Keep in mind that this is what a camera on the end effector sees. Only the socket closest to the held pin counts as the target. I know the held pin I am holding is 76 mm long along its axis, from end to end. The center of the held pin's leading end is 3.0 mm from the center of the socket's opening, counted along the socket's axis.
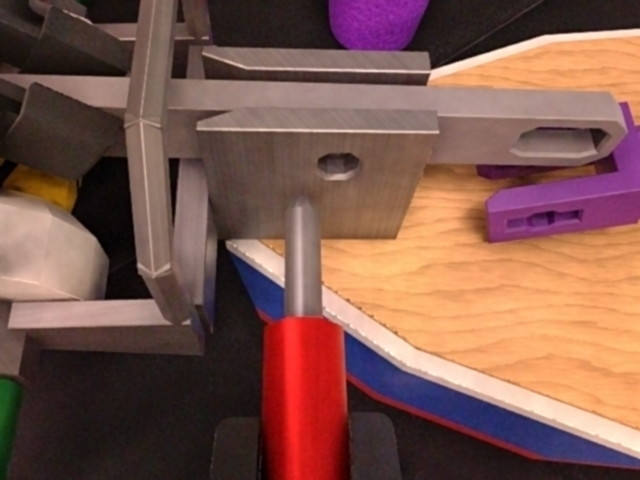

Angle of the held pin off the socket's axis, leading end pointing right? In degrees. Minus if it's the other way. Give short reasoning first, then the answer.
Leading end at (302, 198)
50 mm back along its center line: (304, 412)
If it were straight, that would be at (305, 417)
The difference has a component of 0.0 px left
At about 5.08 px/mm, that's 0.0 / 5.08 = 0.0 mm
Its back end leans asin(0.0 / 50) = 0° that way
=> 0

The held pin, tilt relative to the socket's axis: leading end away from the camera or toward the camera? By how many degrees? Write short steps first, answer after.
Leading end at (302, 198)
50 mm back along its center line: (304, 412)
If it were straight, that would be at (305, 417)
The difference has a component of 3.8 px toward the camera
At about 0.88 px/mm, that's 3.8 / 0.88 = 4.3 mm
Its back end leans asin(4.3 / 50) = 5° that way, so its leading end points away from the camera
=> Away, 5 degrees

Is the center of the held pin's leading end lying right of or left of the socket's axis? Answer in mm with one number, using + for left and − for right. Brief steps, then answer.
Leading end at (302, 198), socket at (338, 166)
Gap along the axis ≈ 3.0 mm
Pushed straight in, it lands at (301, 188)
Its miss has a component of 36.9 px left
Scale that way ≈ 4.33 px/mm
Offset = 36.9 / 4.33 = 8.5 mm
=> 8.5

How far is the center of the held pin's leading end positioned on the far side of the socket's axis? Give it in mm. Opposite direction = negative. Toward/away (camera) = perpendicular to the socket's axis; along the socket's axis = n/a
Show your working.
Leading end at (302, 198), socket at (338, 166)
Gap along the axis ≈ 3.0 mm
Pushed straight in, it lands at (301, 188)
Its miss has a component of 20.5 px away from the camera
Scale that way ≈ 2.27 px/mm
Offset = 20.5 / 2.27 = 9.0 mm
=> 9.0

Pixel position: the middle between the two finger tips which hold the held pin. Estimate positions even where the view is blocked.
(304, 451)

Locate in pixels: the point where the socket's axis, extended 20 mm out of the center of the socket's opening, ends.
(341, 247)

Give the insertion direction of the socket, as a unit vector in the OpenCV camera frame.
[-0.02, -0.90, 0.43]
